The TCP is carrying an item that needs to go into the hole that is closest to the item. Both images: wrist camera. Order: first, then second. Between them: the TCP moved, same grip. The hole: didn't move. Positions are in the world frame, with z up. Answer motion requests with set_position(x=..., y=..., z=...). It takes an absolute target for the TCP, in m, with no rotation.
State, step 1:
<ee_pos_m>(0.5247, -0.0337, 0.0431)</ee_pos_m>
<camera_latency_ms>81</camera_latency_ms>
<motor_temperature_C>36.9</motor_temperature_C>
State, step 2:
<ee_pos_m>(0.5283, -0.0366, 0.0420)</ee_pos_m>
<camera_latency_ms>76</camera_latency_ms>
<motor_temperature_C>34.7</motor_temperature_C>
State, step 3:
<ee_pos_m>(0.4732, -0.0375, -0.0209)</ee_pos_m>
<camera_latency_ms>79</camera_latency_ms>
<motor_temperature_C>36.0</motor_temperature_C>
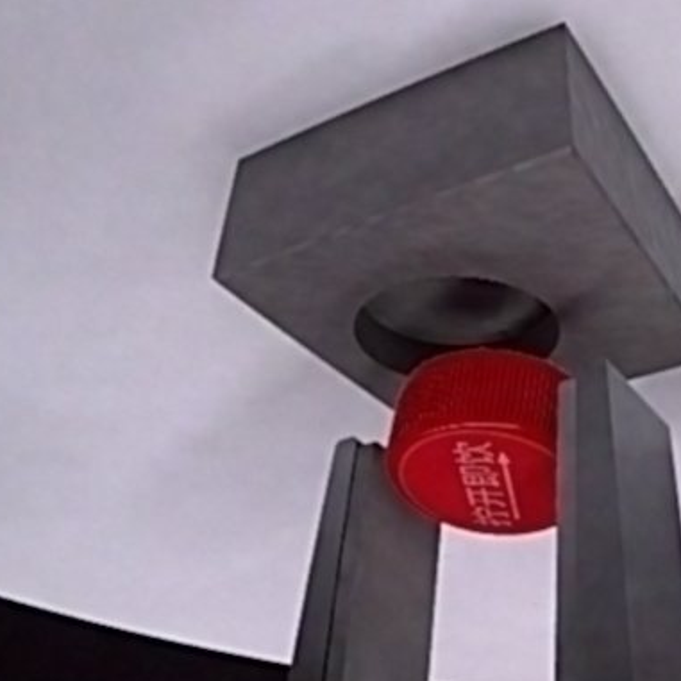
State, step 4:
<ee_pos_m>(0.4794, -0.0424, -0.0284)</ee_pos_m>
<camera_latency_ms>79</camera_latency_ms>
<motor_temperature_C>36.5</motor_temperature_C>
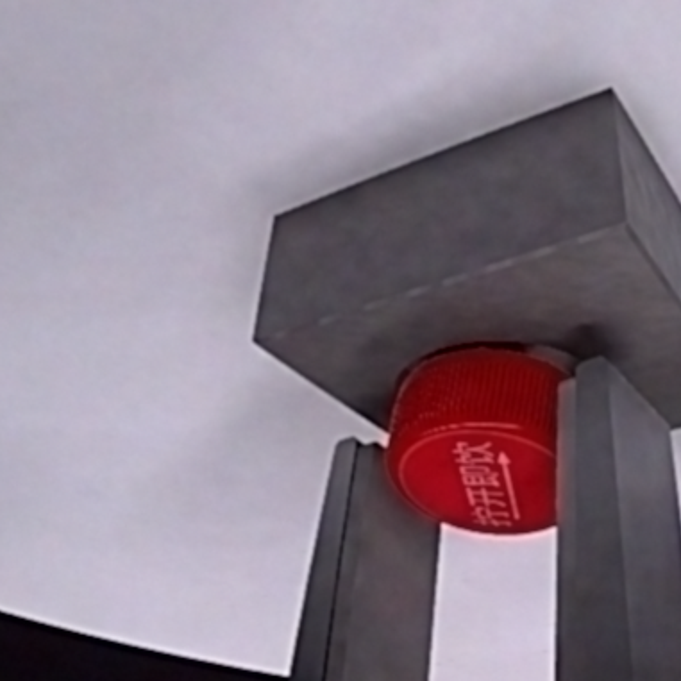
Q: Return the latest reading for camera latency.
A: 79 ms
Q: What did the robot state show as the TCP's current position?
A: (0.4794, -0.0424, -0.0284)
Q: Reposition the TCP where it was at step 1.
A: set_position(x=0.5247, y=-0.0337, z=0.0431)
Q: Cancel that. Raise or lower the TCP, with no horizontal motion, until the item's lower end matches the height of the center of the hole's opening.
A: set_position(x=0.4794, y=-0.0424, z=-0.0338)
